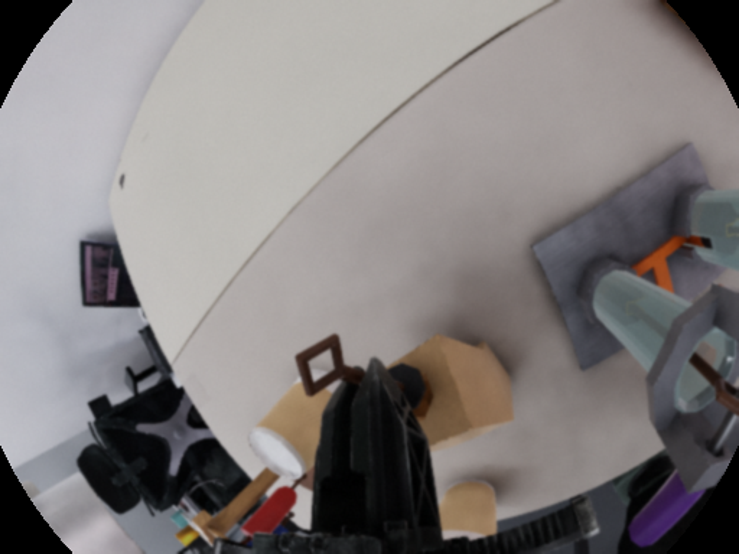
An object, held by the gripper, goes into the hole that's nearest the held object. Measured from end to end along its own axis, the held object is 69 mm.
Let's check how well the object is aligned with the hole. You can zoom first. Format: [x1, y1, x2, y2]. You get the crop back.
[190, 210, 460, 480]
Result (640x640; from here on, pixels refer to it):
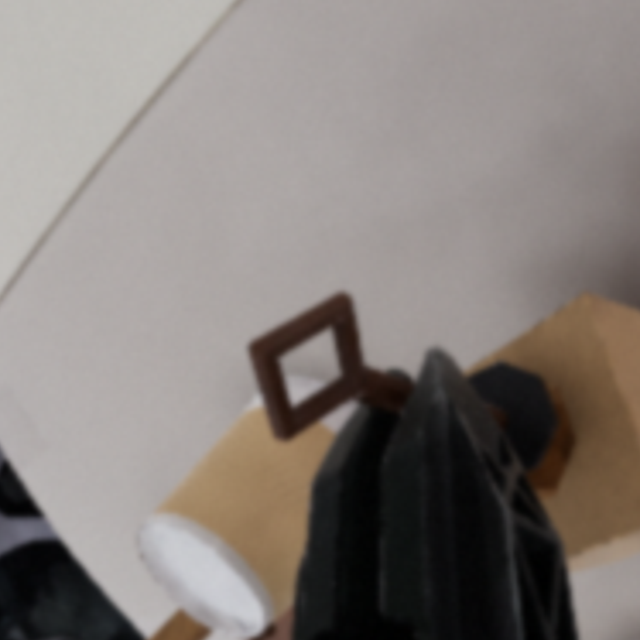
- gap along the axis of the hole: 7.7 mm
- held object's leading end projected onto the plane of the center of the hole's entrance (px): (525, 425)
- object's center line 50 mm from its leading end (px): (348, 379)
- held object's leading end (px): (502, 423)
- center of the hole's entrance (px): (514, 442)
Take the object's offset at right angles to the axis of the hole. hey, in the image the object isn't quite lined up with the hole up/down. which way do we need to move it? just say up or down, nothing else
down
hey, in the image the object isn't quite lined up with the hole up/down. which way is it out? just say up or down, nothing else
up
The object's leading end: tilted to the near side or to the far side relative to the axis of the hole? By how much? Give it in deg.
far side, 13.4°
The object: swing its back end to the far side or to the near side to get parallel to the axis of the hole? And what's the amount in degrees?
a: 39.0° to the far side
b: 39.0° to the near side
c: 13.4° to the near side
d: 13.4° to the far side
d
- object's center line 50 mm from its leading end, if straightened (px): (295, 393)
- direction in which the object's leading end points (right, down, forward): [0.54, 0.45, 0.71]
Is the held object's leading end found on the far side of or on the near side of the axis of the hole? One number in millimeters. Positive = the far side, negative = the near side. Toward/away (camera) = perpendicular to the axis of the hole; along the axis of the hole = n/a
-2.5
